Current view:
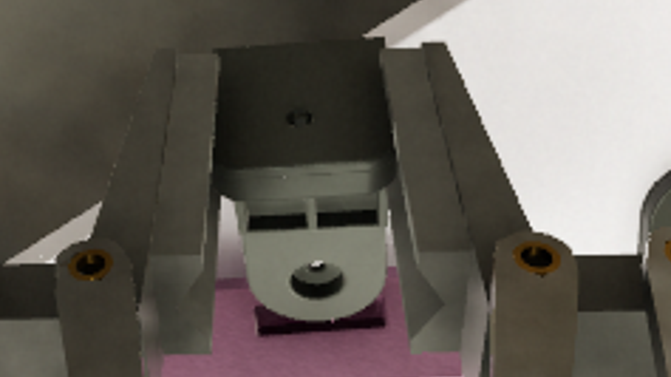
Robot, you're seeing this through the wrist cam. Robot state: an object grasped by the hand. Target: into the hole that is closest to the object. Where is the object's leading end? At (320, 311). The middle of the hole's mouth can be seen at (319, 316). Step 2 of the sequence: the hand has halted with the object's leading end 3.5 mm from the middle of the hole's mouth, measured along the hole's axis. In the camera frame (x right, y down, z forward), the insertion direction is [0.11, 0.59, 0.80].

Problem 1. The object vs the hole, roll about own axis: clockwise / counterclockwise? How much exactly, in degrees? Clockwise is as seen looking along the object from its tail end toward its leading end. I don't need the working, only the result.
2 degrees clockwise

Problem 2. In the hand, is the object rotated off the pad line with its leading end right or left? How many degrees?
3 degrees right

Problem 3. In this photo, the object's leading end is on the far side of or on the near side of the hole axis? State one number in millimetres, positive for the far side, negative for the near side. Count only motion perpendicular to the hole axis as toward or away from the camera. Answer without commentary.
0

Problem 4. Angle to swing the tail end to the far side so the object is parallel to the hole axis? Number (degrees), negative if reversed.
-14

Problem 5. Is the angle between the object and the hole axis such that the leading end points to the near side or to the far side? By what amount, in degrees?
14 degrees to the near side

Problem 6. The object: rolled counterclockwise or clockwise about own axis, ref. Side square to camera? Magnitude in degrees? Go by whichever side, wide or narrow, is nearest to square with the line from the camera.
2 degrees clockwise
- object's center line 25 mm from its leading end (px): (314, 244)
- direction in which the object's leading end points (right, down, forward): [0.11, 0.77, 0.63]
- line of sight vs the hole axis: 25 degrees
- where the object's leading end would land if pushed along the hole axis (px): (320, 316)
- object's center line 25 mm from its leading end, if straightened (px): (315, 265)
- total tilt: 14 degrees
